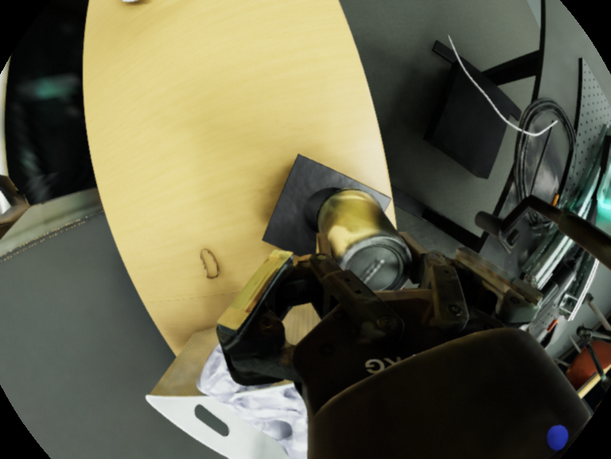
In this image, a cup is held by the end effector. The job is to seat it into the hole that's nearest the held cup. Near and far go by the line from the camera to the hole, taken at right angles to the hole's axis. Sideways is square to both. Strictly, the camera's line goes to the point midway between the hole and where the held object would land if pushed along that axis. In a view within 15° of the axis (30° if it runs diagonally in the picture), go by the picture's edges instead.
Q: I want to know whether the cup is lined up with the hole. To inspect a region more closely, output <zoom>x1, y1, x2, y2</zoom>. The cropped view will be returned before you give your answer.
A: <zoom>250, 130, 410, 290</zoom>
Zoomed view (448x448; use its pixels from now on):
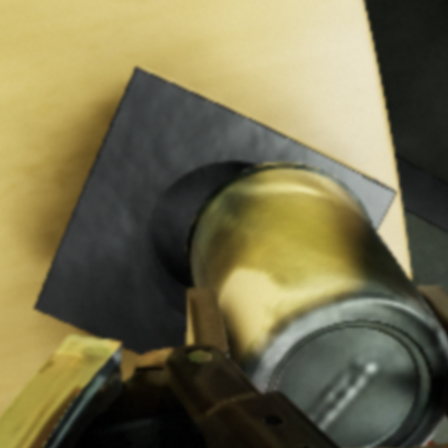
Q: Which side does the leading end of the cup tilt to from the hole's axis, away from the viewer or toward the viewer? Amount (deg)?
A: toward, 3°
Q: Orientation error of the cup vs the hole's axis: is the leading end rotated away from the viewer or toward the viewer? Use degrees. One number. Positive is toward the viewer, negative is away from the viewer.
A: 3
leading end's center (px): (282, 256)
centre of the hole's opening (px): (234, 248)
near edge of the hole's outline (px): (202, 164)
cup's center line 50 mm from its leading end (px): (312, 317)
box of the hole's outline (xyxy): [144, 161, 321, 329]
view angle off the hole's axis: 15°
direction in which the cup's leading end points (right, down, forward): [0.02, -0.35, 0.94]
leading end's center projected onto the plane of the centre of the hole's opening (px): (274, 239)
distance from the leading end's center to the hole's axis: 15 mm
